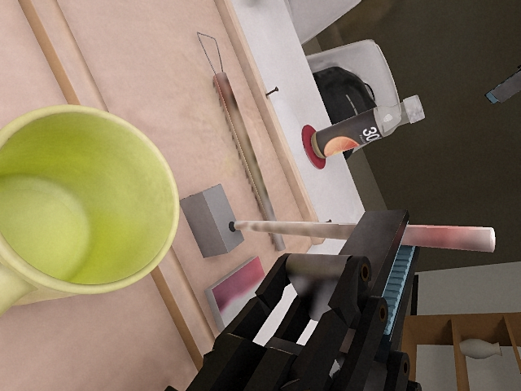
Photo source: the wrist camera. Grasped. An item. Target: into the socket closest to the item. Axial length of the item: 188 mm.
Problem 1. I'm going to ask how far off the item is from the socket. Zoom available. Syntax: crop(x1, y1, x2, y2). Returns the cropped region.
crop(190, 190, 290, 290)
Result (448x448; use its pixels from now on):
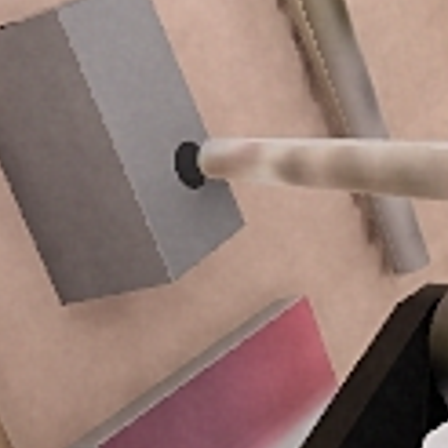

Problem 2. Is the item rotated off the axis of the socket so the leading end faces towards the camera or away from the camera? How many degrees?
away, 15°

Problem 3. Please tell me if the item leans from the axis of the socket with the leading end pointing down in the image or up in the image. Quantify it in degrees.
up, 11°
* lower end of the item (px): (214, 158)
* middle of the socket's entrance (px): (191, 164)
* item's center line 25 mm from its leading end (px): (294, 162)
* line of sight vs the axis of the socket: 50°
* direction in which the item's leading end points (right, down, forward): [-0.66, 0.04, 0.75]
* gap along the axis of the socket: 6.9 mm
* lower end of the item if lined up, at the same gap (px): (216, 158)
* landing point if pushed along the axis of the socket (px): (189, 165)
